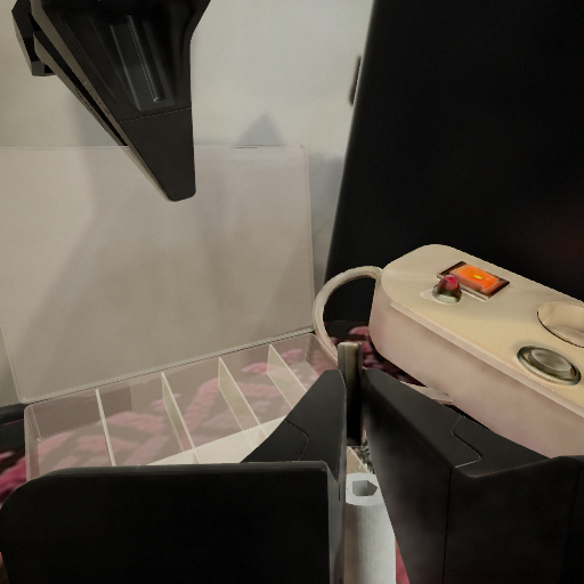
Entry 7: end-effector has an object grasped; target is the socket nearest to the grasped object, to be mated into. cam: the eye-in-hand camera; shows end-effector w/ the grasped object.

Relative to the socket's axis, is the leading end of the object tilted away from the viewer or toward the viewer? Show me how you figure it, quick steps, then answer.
Leading end at (352, 443)
20 mm back along its center line: (350, 366)
If it were straight, that would be at (350, 367)
The difference has a component of 1.8 px away from the viewer
At about 1.04 px/mm, that's 1.8 / 1.04 = 1.7 mm
Its tail end leans asin(1.7 / 20) = 5° that way, so its leading end points toward the viewer
Answer: toward

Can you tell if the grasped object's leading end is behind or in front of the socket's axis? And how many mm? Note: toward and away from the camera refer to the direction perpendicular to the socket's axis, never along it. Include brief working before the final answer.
Leading end at (352, 443), socket at (362, 488)
Gap along the axis ≈ 11.2 mm
Pushed straight in, it lands at (354, 484)
Its miss has a component of 3.4 px away from the viewer
Scale that way ≈ 2.11 px/mm
Offset = 3.4 / 2.11 = 1.6 mm
Answer: behind, 1.6 mm

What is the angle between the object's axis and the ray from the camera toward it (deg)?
70°

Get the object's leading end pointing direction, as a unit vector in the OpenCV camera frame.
[0.04, 1.00, 0.00]

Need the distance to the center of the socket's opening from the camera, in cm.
12.1 cm

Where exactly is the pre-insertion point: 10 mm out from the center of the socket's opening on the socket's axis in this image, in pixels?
(361, 450)
